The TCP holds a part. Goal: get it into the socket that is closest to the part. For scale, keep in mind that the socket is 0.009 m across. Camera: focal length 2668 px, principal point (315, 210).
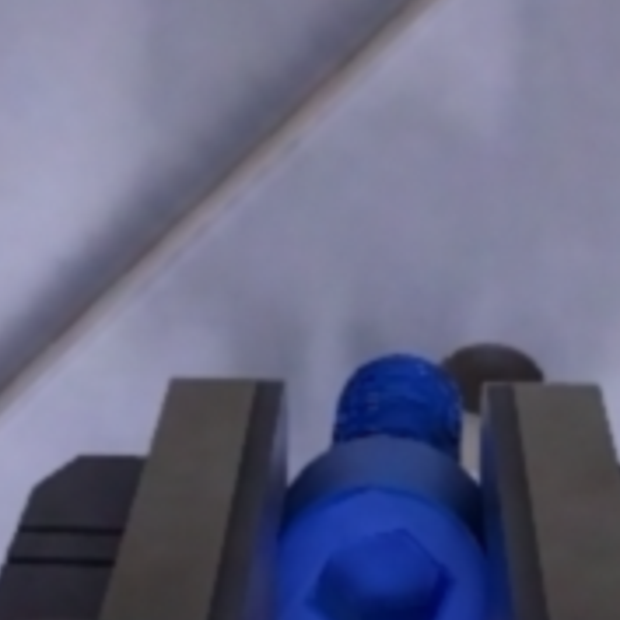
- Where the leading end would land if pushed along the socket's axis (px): (402, 392)
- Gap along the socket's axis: 4.6 mm

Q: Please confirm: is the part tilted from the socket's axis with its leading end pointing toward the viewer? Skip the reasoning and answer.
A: Yes

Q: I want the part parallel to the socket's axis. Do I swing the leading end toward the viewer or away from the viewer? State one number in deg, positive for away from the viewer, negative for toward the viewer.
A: 5.8
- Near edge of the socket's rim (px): (492, 344)
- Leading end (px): (400, 410)
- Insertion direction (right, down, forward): [0.06, -0.20, 0.98]
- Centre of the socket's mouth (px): (487, 408)
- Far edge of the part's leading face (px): (396, 469)

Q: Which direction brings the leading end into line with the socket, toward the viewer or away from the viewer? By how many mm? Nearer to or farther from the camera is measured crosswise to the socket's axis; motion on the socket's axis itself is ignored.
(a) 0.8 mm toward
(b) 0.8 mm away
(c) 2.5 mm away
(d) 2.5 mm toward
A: b

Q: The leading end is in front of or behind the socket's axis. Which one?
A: In front
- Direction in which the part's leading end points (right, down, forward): [0.08, -0.29, 0.95]

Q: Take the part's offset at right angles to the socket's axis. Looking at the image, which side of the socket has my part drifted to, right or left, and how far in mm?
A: Left, 5.9 mm

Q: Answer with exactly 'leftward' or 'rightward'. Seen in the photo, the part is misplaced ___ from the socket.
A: leftward
